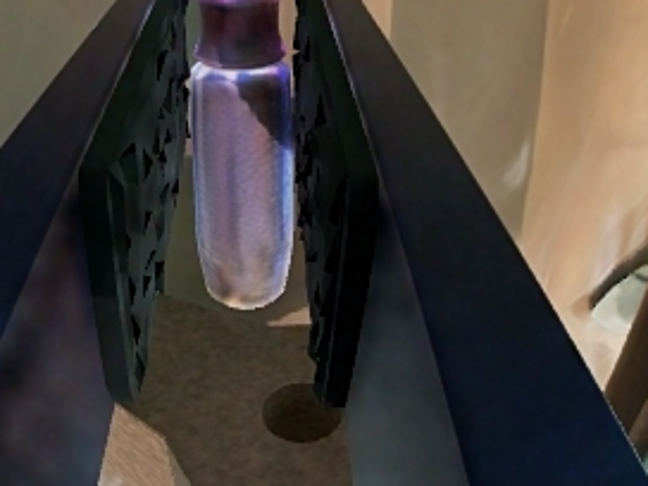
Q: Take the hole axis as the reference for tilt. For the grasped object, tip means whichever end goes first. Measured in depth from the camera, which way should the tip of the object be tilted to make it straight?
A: Away from the camera
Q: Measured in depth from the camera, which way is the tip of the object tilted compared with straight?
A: Toward the camera
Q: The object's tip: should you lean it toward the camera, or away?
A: away
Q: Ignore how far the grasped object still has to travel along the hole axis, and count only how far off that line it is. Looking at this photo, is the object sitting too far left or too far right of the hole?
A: It's sitting too far left.
